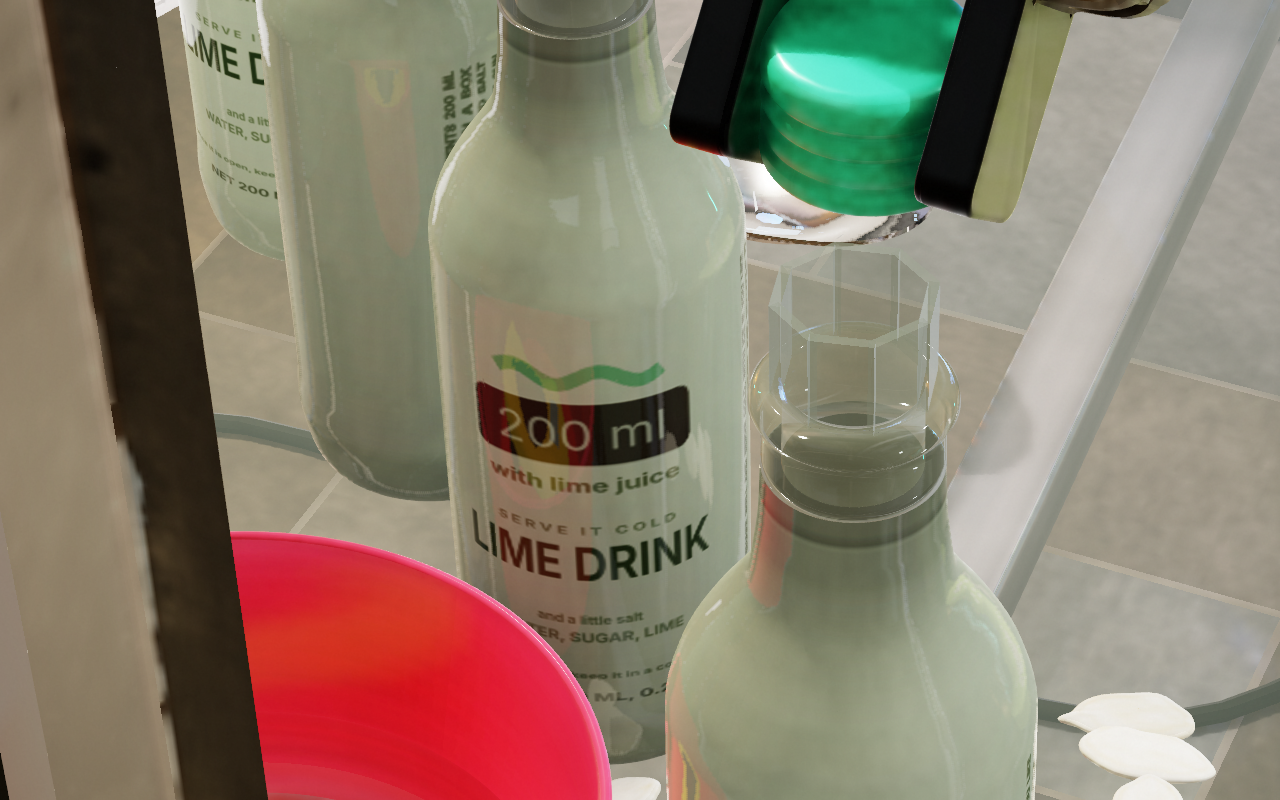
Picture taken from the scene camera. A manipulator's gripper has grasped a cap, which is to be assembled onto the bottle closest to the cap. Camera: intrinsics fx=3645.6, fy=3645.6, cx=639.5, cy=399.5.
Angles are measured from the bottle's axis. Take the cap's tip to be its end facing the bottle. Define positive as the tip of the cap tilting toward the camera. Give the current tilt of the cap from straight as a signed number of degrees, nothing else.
-2
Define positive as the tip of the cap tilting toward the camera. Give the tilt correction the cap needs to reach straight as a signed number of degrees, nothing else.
2
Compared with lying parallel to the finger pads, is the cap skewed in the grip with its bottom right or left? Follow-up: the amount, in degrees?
1 degree left
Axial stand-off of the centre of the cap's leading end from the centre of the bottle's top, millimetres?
13.0 mm
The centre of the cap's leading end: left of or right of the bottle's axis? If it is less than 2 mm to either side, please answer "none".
none
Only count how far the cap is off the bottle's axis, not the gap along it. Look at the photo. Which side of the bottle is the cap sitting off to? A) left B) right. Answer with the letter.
B
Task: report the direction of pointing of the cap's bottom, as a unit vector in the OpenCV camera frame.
[0.02, 0.74, 0.67]
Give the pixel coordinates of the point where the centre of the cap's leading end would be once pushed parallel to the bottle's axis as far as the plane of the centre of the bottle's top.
[868, 239]
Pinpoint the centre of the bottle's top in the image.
[854, 293]
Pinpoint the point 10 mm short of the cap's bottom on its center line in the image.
[871, 83]
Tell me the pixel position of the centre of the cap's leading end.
[869, 151]
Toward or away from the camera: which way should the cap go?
Toward the camera
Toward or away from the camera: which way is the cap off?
Away from the camera
